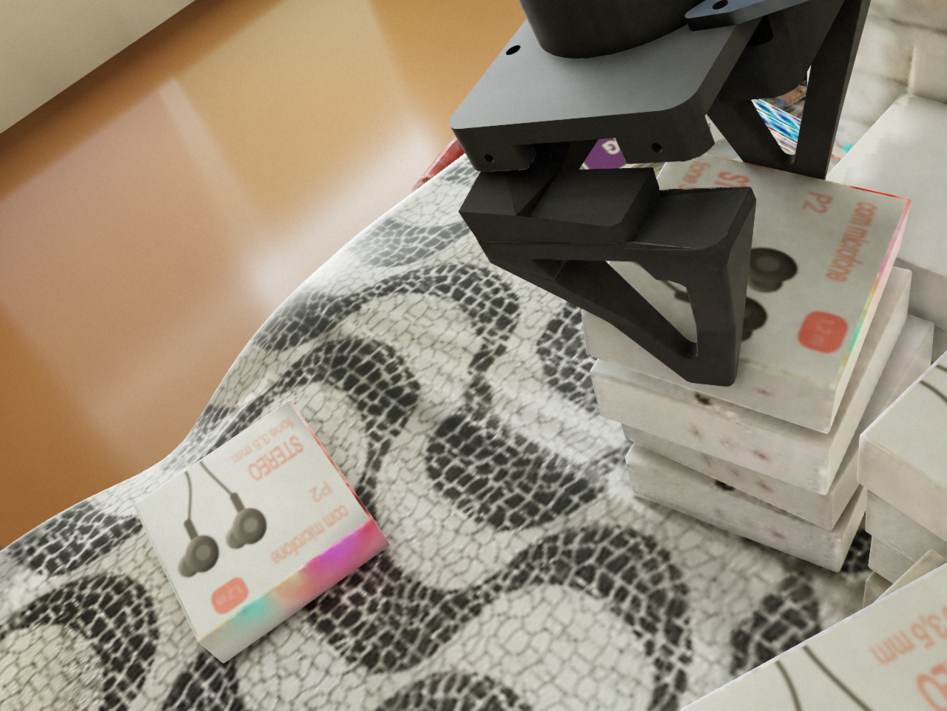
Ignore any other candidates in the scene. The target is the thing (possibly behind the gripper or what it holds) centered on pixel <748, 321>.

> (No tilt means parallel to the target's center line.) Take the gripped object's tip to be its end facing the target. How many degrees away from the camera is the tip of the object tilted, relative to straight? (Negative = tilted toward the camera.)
3°

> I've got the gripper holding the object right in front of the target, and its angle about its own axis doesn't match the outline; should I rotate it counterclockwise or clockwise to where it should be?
Rotate it 3° clockwise.

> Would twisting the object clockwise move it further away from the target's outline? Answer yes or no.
No

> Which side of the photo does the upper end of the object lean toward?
The right.

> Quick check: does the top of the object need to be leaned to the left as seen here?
Yes.

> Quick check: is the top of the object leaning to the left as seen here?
No.

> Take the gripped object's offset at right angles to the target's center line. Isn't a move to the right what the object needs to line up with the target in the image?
Yes
